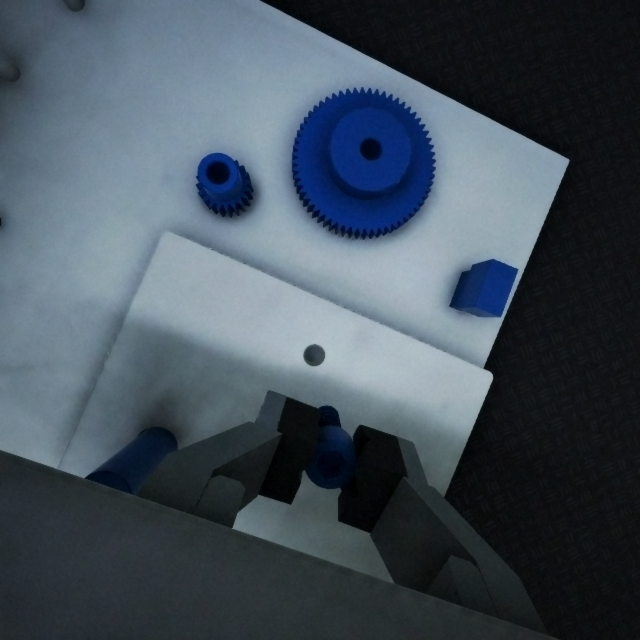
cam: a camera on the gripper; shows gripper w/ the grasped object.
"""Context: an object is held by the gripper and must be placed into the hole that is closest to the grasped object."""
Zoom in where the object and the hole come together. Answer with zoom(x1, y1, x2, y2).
zoom(270, 300, 450, 480)
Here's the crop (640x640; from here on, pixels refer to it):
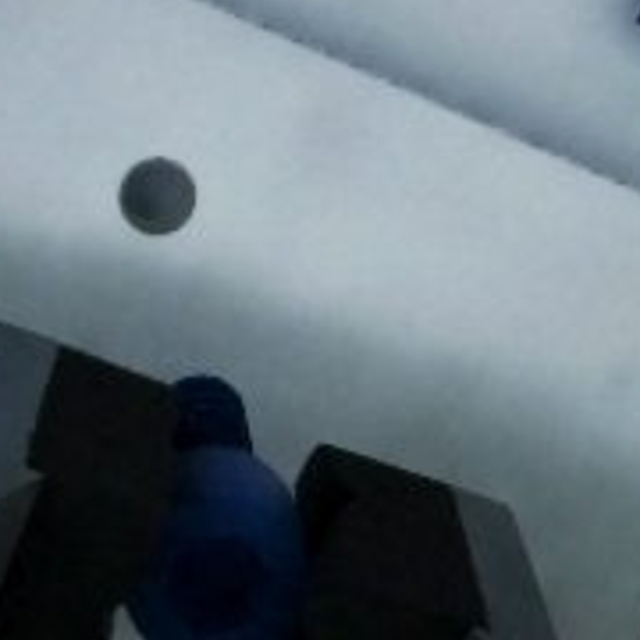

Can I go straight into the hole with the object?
Not yet. Tilt the object's back end 4 degrees to the right and 6 degrees toward the top of the picture, pivoting on its leading end. Shift the object 1.7 mm to the left and 16.2 mm toward the top of the picture. Then push it straight in.
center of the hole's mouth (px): (157, 196)
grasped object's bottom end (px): (199, 415)
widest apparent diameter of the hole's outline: 77 px
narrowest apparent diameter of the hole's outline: 75 px
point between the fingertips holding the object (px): (214, 473)
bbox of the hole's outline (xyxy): [119, 158, 195, 234]
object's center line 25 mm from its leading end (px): (215, 564)
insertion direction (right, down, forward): [-0.09, -0.01, 1.00]
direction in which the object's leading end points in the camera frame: [-0.02, -0.11, 0.99]

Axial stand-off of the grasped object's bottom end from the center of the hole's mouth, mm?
Unclear when looking along the axis: probably 21 to 36 mm. A look from the side would help.
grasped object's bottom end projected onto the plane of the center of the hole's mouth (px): (172, 335)
